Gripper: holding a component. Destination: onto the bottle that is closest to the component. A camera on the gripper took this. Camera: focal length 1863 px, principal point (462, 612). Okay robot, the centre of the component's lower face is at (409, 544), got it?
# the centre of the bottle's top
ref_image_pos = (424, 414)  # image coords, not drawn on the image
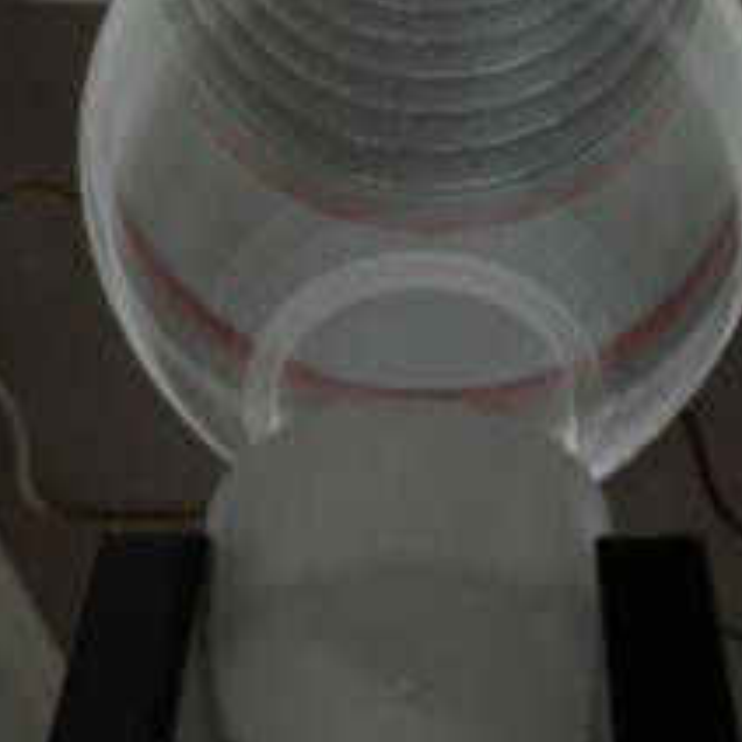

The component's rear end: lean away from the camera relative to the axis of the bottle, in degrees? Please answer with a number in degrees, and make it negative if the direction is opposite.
+7
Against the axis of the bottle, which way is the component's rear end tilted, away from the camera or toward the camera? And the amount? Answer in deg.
Away, 7°
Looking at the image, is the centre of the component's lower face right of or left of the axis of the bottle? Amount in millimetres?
Left, 0.8 mm
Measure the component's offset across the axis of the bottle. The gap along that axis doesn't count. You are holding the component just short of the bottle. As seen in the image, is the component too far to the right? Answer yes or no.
No
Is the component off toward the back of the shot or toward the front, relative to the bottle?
Toward the front
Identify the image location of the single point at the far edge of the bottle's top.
(420, 549)
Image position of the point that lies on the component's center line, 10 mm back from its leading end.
(408, 660)
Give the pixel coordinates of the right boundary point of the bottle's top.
(604, 420)
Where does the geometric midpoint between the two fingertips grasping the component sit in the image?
(408, 653)
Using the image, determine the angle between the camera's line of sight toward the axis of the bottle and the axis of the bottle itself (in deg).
38°
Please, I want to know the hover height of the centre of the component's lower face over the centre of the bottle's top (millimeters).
23.7 mm
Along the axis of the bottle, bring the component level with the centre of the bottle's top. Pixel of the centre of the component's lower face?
(416, 340)
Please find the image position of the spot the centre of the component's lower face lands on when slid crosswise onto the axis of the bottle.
(419, 620)
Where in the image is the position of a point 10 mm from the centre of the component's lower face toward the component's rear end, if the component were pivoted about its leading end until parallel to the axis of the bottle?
(406, 648)
